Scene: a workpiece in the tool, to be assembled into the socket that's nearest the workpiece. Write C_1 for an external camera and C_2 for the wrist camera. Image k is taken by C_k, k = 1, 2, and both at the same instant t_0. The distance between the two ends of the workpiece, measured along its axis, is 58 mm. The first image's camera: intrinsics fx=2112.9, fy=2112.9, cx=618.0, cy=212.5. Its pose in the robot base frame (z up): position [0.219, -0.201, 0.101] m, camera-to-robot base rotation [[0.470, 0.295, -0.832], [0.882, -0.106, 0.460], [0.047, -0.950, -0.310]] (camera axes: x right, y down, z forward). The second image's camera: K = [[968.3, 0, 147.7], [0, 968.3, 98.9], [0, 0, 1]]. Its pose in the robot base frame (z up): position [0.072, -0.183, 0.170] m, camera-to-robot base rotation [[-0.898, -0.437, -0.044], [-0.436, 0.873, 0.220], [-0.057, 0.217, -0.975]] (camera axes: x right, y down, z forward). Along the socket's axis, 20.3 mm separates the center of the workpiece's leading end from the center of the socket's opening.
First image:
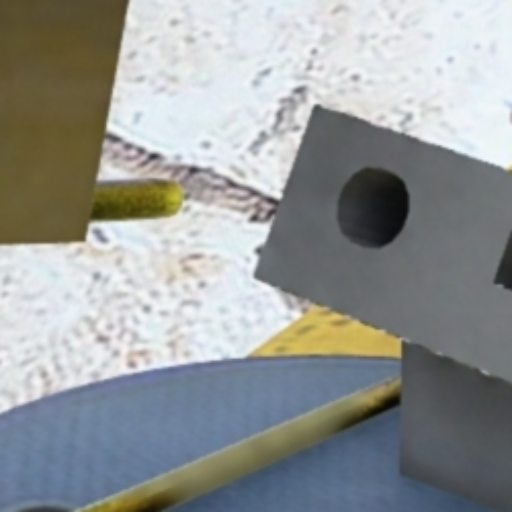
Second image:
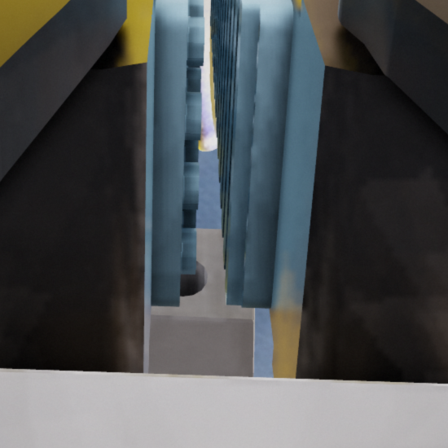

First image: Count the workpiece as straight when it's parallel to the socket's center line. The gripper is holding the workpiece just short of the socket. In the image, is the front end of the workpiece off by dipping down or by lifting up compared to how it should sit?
up

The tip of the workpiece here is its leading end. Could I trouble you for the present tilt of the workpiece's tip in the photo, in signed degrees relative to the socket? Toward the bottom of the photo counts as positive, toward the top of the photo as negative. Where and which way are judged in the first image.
-12°

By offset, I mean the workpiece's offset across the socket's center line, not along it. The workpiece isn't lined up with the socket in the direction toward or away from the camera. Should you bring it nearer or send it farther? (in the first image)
Nearer

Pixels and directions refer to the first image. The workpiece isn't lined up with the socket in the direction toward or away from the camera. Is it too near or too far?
Too far

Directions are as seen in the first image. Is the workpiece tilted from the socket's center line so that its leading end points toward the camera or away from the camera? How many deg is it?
0 degrees

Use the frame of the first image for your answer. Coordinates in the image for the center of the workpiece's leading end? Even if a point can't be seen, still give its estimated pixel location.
x=172, y=197

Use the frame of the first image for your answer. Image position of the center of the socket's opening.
x=372, y=207

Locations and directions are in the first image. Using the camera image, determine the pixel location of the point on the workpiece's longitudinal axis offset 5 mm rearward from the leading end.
x=127, y=197

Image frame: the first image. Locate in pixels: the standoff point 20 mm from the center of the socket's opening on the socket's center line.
x=228, y=162

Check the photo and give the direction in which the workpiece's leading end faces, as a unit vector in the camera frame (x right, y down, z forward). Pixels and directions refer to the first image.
[0.54, -0.02, 0.84]

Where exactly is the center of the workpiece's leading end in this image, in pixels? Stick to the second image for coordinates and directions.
x=207, y=148

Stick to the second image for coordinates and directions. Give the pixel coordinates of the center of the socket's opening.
x=179, y=276

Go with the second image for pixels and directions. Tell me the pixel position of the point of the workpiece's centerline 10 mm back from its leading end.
x=206, y=78

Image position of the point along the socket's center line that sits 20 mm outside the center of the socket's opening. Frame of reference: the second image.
x=173, y=170

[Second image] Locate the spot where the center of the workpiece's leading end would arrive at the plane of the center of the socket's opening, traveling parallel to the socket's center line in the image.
x=210, y=256

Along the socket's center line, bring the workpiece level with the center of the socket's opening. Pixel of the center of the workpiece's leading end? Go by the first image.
x=322, y=239

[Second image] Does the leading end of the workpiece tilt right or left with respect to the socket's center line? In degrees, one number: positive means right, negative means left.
-1

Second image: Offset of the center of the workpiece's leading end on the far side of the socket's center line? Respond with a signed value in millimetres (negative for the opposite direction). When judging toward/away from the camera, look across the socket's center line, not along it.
+3.8

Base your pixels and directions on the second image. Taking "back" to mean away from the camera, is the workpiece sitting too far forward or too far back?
too far back

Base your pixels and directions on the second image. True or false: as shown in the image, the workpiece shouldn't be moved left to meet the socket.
False
